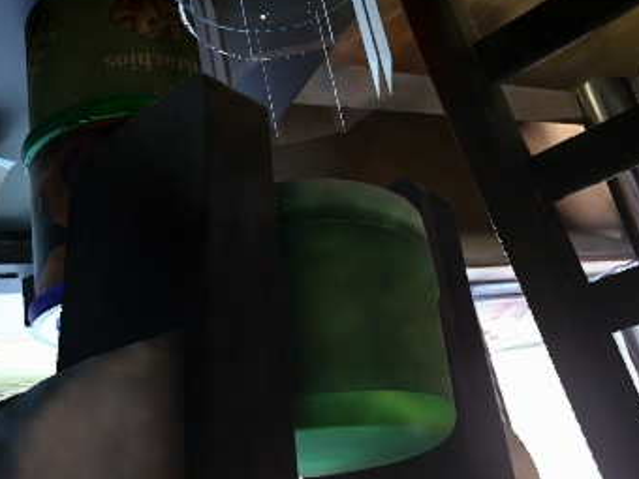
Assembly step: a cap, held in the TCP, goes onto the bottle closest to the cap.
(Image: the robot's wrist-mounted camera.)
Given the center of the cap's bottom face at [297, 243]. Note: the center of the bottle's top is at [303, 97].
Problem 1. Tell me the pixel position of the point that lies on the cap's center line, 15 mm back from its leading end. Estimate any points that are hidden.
[313, 391]
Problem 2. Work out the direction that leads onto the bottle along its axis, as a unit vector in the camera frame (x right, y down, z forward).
[-0.19, -0.90, 0.39]
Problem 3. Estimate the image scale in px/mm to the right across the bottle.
9.3
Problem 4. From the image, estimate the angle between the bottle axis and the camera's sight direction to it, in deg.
59
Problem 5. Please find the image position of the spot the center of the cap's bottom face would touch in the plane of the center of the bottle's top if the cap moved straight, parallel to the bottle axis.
[271, 112]
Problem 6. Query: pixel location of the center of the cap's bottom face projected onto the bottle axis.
[332, 230]
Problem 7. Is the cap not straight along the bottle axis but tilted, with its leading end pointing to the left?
no
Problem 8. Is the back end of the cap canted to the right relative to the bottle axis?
no
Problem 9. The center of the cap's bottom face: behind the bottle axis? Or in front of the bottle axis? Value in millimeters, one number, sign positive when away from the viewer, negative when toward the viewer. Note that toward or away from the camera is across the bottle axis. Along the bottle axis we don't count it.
1.7
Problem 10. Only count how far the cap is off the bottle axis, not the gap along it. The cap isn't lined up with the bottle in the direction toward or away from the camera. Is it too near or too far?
Too far
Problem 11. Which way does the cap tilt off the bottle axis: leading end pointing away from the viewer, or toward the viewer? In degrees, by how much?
6° away
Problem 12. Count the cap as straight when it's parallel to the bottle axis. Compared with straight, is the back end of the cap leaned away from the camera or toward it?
Toward the camera
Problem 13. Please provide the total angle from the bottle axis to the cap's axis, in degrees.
8
